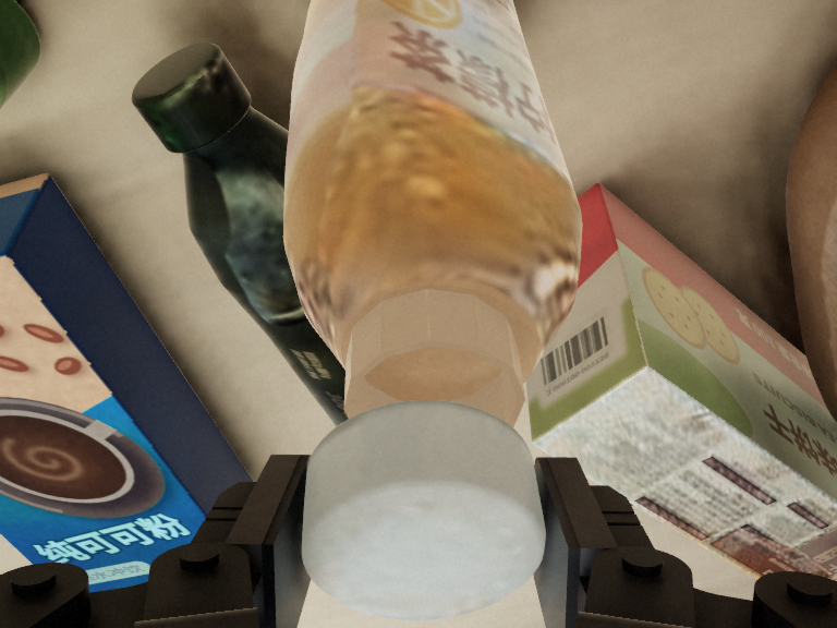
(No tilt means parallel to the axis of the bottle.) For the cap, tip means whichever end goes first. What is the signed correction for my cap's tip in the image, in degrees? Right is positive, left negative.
1.7°
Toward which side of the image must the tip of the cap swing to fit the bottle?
Right
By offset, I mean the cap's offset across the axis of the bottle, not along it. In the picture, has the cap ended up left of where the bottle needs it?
Yes
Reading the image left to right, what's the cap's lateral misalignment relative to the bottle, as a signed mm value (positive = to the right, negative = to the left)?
-3.0 mm
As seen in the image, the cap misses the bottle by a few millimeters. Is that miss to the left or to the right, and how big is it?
To the left, 3.0 mm
